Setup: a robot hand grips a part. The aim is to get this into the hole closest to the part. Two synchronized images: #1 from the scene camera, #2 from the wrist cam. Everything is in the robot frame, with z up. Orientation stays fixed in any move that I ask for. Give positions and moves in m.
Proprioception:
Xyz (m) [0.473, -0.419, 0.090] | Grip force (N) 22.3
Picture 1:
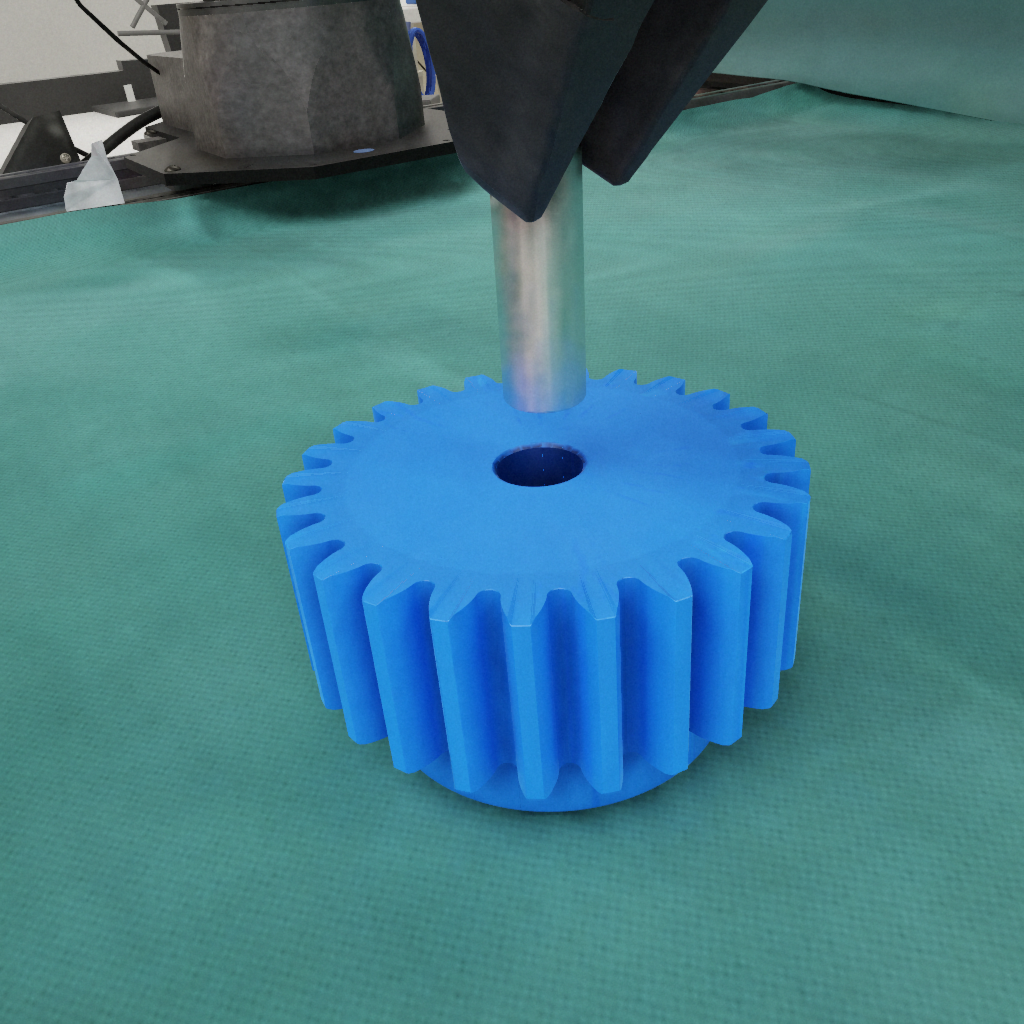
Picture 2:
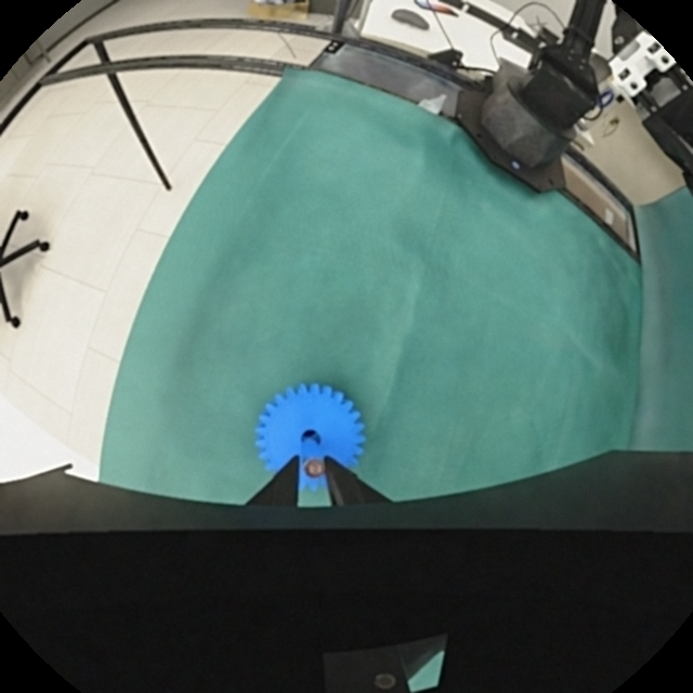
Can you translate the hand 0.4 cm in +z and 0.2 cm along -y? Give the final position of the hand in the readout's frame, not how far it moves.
[0.473, -0.421, 0.094]
